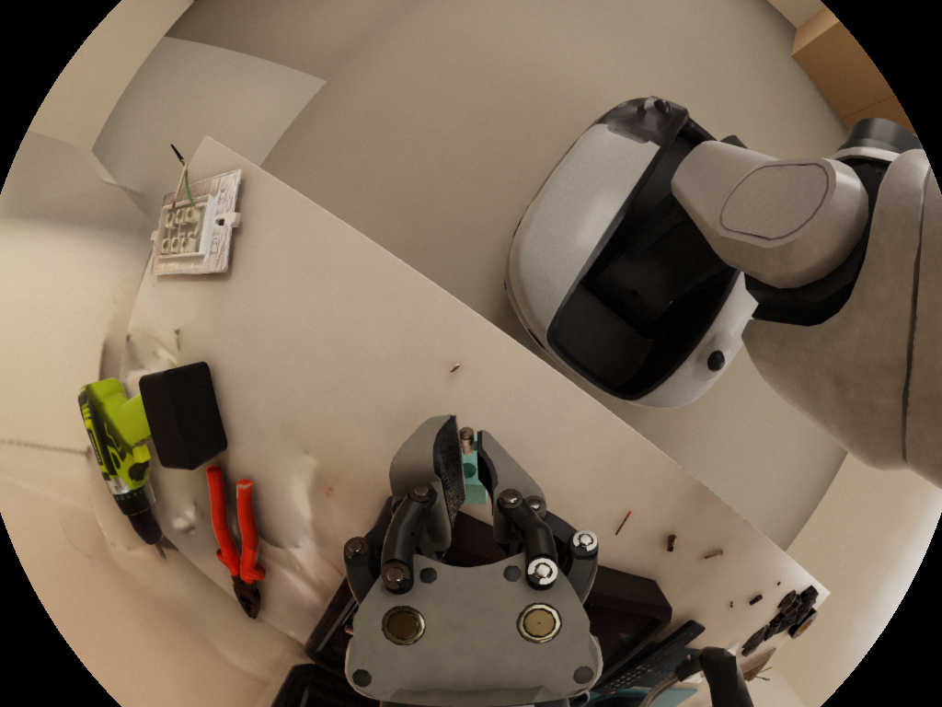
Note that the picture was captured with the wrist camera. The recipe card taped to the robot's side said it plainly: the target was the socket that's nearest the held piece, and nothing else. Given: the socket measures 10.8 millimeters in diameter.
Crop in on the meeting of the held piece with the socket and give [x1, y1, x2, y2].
[410, 410, 510, 510]
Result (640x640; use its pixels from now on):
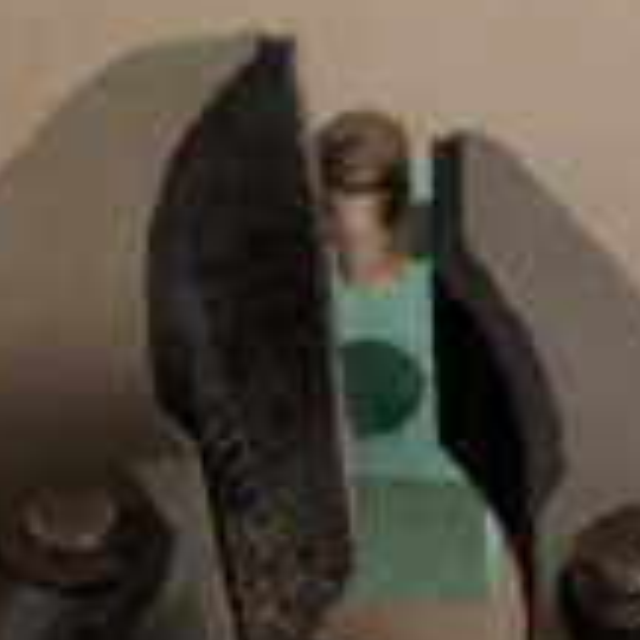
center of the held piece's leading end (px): [373, 269]
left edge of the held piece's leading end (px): [337, 272]
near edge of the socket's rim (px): [370, 438]
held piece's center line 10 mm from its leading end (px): [366, 189]
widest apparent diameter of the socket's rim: 122 px
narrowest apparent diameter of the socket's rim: 98 px
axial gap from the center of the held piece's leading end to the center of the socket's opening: 21.3 mm
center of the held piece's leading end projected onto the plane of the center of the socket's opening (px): [389, 411]
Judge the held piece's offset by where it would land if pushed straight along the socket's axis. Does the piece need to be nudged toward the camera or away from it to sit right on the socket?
Away from it
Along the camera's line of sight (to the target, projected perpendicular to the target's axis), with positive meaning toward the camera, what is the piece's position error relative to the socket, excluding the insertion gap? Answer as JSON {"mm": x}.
{"mm": 2.9}
